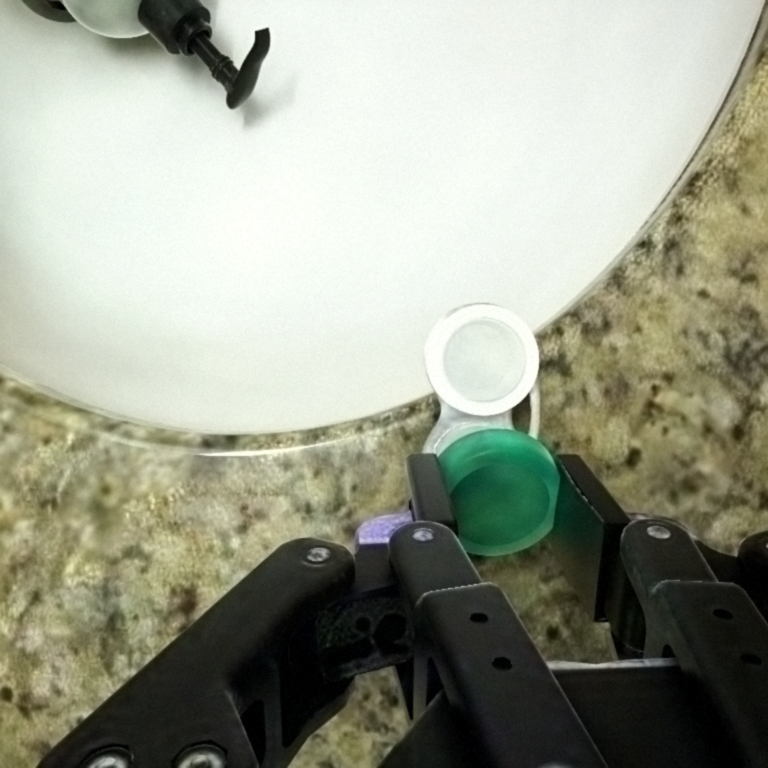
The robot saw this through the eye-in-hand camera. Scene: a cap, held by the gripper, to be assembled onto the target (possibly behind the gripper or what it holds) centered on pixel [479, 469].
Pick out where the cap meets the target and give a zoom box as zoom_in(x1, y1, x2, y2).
zoom_in(400, 380, 610, 590)
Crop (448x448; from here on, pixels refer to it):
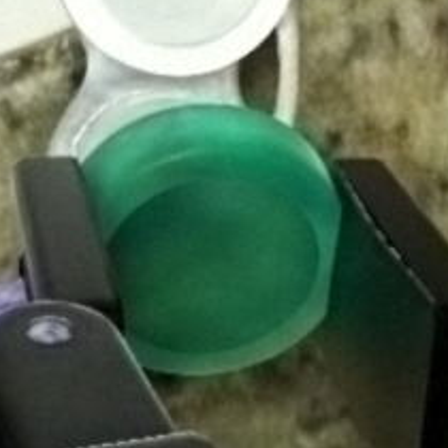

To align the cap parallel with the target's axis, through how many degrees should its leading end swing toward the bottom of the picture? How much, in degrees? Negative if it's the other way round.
28

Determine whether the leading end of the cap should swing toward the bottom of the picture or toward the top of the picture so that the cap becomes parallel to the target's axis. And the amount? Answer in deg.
28° down

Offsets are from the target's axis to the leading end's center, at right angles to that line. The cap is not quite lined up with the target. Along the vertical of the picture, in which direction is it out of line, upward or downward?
Upward
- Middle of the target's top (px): (168, 190)
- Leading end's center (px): (195, 218)
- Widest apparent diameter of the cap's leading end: 276 px
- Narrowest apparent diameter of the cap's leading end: 219 px
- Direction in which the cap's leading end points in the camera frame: [-0.04, -0.47, 0.88]
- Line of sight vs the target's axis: 12°

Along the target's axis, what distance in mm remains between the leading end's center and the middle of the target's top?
Unclear from nearly end-on: about 19 to 40 mm. A side view would help.
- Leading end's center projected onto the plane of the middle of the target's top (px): (156, 184)
